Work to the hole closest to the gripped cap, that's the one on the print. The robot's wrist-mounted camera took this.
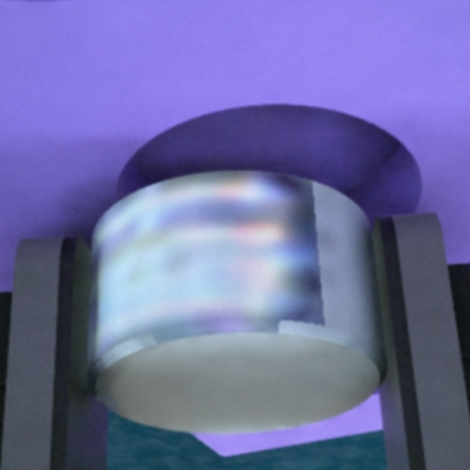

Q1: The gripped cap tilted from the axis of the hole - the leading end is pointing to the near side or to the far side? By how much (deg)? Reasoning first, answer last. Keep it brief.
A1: If it were straight, the gripped cap would be seen about 60° from end-on
It's seen about 62° from end-on
Its rear end leans 62 - 60 = 2° to the far side, so its leading end points to the near side
Answer: 2° to the near side

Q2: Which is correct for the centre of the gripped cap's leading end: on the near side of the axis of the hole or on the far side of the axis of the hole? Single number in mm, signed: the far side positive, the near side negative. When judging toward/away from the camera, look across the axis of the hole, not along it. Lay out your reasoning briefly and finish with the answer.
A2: Leading end at (232, 246), hole at (269, 202)
Gap along the axis ≈ 3.6 mm
Pushed straight in, it lands at (231, 221)
Its miss has a component of 17.4 px to the far side
Scale that way ≈ 4.43 px/mm
Offset = 17.4 / 4.43 = 3.9 mm
Answer: 3.9

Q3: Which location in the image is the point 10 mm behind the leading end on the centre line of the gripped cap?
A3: (236, 323)

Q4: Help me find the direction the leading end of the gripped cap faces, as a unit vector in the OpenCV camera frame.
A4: [-0.05, -0.89, 0.46]

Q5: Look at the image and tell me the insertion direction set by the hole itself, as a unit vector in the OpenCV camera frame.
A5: [-0.05, -0.87, 0.50]

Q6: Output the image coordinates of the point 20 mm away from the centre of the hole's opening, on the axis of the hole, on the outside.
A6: (279, 356)

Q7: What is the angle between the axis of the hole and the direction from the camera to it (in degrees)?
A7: 57

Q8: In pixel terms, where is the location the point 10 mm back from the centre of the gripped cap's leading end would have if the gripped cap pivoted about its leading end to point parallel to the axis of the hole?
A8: (236, 321)
